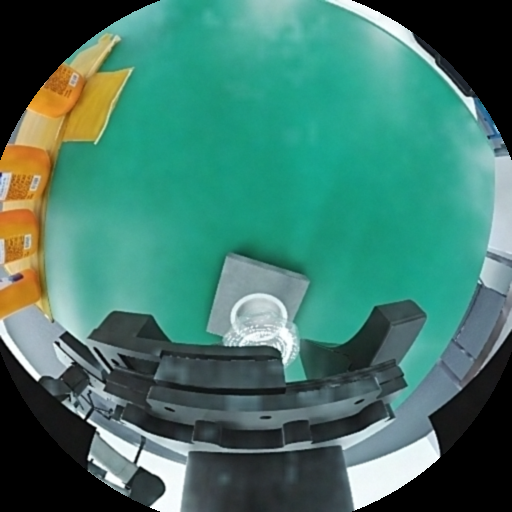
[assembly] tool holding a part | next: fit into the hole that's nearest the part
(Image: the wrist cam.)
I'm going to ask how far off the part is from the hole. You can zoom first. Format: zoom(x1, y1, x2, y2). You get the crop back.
zoom(210, 270, 310, 370)
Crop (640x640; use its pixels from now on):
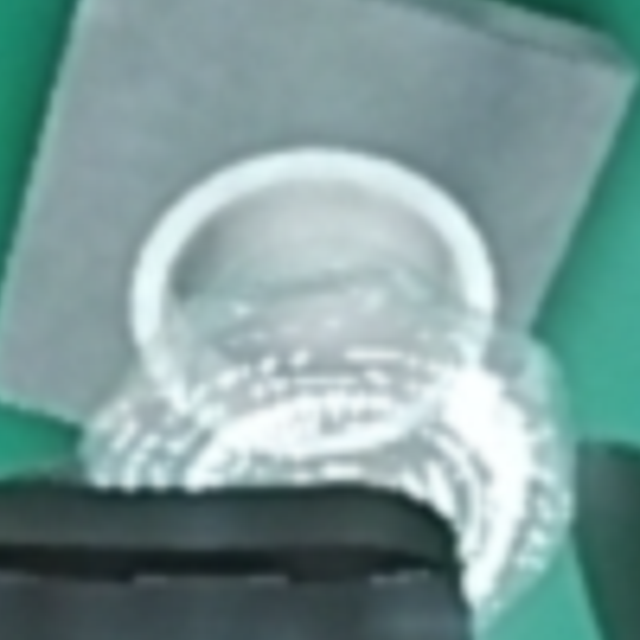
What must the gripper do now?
Move the part 0.1 cm left and 0.2 cm to the near side. Then guide it straight in.
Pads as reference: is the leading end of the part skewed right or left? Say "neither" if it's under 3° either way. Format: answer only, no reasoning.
neither
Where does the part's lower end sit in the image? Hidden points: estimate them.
(323, 347)
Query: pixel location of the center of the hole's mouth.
(313, 314)
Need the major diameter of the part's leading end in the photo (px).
267
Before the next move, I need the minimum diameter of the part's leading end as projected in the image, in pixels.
219
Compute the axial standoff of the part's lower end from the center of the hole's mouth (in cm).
0.6
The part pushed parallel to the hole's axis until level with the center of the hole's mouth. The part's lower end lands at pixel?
(322, 325)
